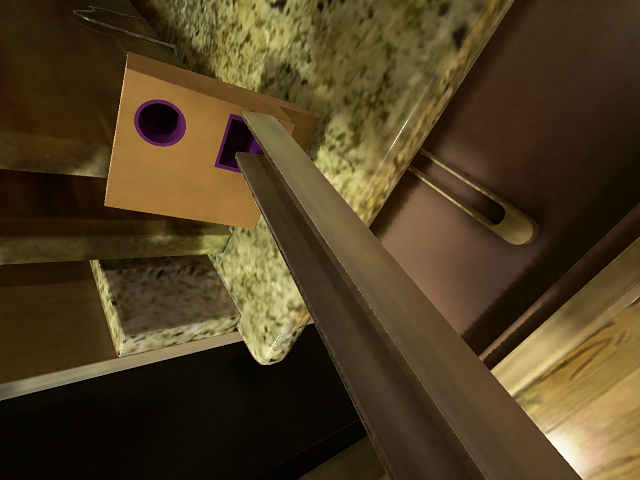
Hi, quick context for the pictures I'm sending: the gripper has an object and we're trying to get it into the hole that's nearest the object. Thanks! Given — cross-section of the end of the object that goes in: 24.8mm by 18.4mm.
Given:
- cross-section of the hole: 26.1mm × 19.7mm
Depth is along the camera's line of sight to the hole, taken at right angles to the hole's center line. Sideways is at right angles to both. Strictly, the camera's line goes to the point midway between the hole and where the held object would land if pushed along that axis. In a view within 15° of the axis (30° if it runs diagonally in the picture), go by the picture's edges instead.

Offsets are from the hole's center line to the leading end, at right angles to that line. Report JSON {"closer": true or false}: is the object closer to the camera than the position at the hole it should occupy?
{"closer": true}

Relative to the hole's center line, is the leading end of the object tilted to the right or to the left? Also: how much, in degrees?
0°

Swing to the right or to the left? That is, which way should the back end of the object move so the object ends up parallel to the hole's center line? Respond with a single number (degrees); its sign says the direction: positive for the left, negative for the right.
0

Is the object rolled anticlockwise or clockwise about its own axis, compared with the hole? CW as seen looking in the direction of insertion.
Anticlockwise

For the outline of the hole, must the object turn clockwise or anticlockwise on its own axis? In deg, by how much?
Clockwise, 8°

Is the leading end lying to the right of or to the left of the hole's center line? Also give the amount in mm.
Right, 7.9 mm

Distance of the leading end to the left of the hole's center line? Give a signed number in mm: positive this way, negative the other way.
-7.9

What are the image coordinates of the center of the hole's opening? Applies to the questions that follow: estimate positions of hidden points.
(242, 146)

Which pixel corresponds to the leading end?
(253, 135)

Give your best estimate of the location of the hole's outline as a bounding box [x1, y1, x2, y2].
[218, 118, 267, 172]

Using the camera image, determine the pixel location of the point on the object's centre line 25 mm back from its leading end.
(265, 154)

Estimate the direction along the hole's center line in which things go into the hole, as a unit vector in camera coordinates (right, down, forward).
[-0.37, -0.58, 0.73]

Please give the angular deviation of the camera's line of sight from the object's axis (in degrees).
24°

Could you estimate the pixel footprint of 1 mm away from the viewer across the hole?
1.7

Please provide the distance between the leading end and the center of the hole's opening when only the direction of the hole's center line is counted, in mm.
4.1 mm

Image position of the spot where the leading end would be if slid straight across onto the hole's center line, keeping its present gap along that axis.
(244, 149)

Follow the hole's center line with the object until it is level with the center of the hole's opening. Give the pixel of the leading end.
(251, 132)
